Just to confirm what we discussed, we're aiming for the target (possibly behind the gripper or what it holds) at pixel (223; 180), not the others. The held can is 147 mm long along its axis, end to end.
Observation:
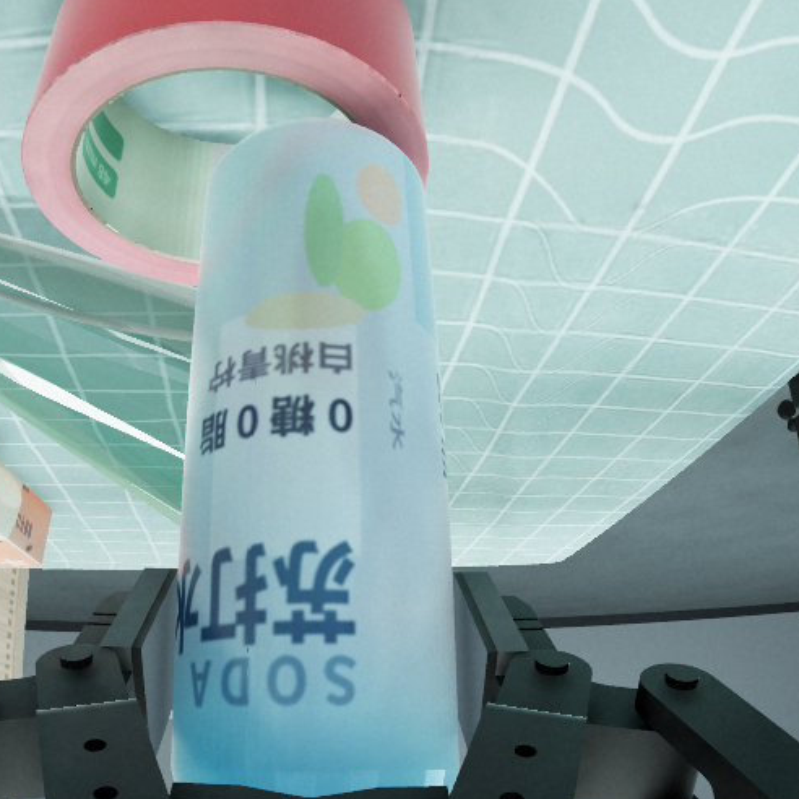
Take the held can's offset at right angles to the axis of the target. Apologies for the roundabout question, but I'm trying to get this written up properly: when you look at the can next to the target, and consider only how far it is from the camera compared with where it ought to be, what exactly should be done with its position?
Move it farther from the camera
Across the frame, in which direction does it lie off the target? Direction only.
right
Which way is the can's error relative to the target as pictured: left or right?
Right
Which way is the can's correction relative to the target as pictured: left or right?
Left
